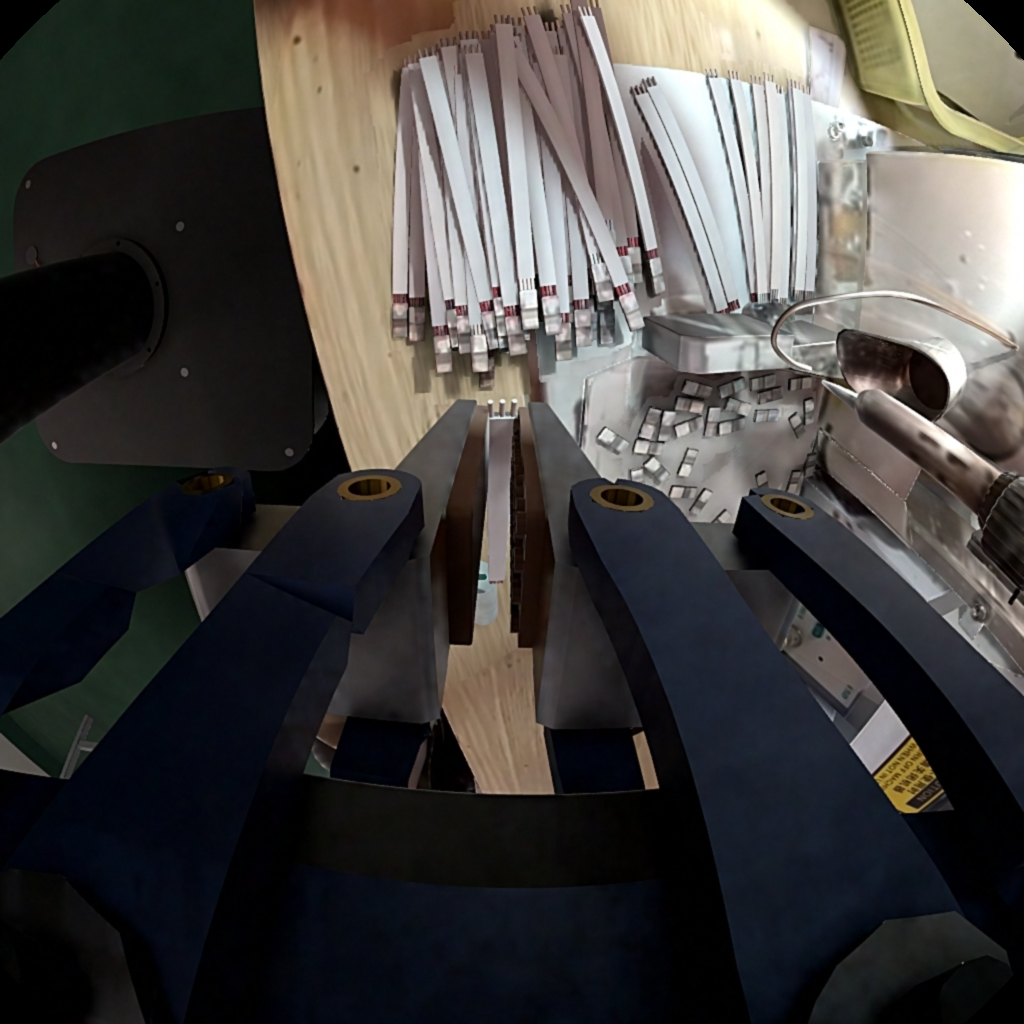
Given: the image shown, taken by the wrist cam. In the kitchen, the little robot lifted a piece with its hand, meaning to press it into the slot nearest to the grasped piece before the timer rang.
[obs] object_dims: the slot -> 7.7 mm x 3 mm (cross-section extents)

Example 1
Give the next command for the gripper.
Tilt the piece's rear end 2 degrees to the far side, pivoting on its leading end. Move the piece 7.4 mm left and 10.1 mm to the far side. Then push it straight in.
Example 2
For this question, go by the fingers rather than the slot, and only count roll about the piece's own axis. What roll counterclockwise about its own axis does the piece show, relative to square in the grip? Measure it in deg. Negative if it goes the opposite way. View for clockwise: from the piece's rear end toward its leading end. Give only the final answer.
6
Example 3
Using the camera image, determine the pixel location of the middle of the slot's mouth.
(478, 577)
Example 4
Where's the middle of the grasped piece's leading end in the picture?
(496, 582)
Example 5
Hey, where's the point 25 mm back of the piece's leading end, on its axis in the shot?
(497, 560)
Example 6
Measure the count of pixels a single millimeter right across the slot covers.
2.2
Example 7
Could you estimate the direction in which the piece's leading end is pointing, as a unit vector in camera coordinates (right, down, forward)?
[-0.04, 0.45, 0.89]
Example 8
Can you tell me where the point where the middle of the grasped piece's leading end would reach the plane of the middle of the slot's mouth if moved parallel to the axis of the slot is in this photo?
(497, 596)
